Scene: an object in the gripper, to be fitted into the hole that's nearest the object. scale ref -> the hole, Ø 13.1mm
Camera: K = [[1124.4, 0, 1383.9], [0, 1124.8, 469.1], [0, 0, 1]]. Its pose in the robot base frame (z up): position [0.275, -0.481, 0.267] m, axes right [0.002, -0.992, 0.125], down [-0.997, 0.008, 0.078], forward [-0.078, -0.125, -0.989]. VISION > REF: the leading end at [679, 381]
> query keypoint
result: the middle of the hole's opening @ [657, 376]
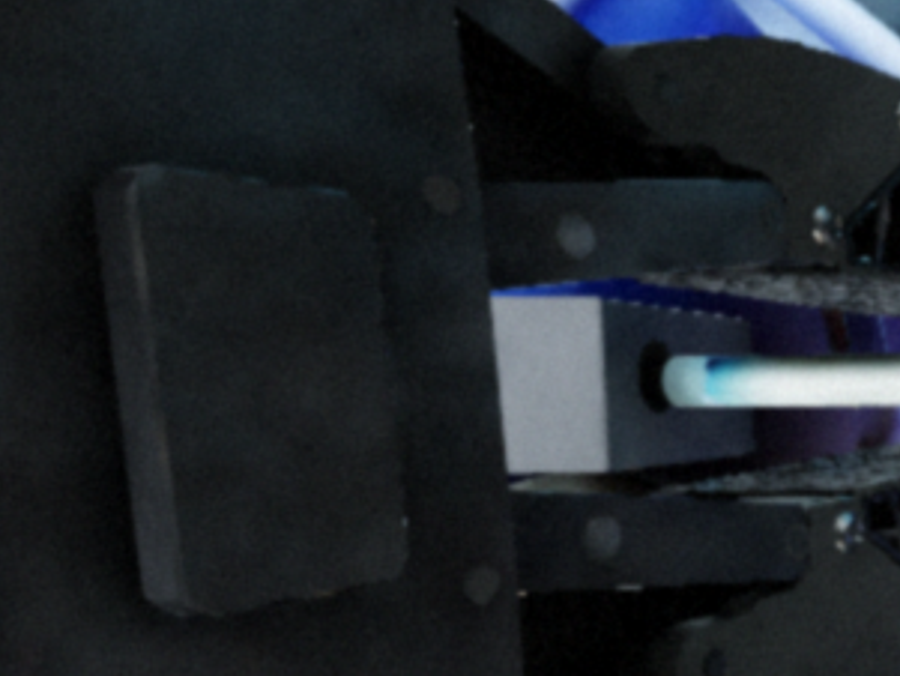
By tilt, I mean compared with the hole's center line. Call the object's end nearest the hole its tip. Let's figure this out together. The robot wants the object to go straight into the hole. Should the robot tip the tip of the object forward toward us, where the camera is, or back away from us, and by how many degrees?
Forward toward us, 10.5 degrees.

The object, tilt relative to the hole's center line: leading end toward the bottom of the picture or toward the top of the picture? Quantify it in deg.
Down, 0.8°

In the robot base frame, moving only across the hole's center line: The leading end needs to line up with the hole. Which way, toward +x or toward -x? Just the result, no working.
+x

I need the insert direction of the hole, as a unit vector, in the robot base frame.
[0.00, 1.00, 0.00]

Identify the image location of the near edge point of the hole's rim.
[637, 376]

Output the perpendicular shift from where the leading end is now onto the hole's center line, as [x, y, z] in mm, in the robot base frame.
[0.9, 0.0, -2.5]

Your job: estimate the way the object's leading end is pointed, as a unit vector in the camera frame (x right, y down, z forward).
[-1.00, 0.01, 0.06]

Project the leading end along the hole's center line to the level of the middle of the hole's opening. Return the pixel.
[650, 381]

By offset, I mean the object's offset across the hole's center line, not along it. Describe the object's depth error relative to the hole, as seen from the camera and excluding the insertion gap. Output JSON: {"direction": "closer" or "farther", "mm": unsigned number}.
{"direction": "closer", "mm": 2.5}
